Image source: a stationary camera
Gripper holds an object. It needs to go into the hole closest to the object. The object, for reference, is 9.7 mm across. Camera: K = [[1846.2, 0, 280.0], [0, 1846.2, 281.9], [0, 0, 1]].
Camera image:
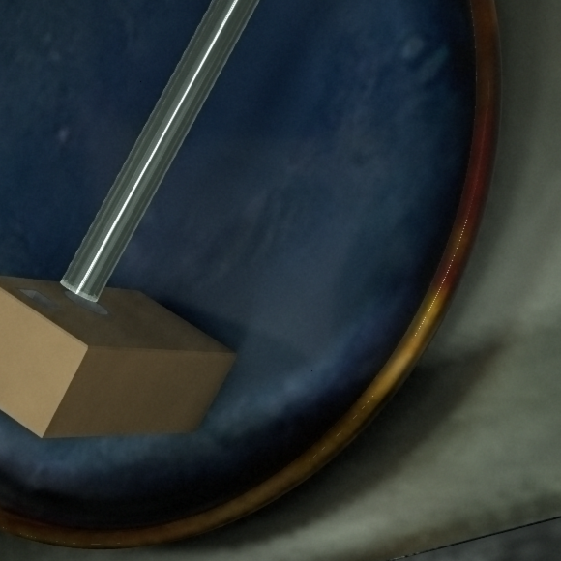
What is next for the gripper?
Swing the object's rear end 4° toward the viewer, pivoting on its leading end. Move the object 2.9 mm to the right and 6.0 mm away from the viewer. Then push it straight in.
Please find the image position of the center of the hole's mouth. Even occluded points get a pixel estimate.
[86, 302]
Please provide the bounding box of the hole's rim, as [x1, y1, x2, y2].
[64, 291, 107, 314]
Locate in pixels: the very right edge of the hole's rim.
[107, 313]
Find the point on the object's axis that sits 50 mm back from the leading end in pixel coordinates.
[178, 106]
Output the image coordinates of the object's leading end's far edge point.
[79, 289]
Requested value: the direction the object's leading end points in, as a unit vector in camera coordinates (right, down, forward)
[-0.48, 0.87, 0.08]
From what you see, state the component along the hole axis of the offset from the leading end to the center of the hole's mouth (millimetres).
2.8 mm
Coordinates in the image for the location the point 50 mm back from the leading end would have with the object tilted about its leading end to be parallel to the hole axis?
[174, 105]
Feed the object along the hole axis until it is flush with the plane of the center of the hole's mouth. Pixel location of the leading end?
[73, 302]
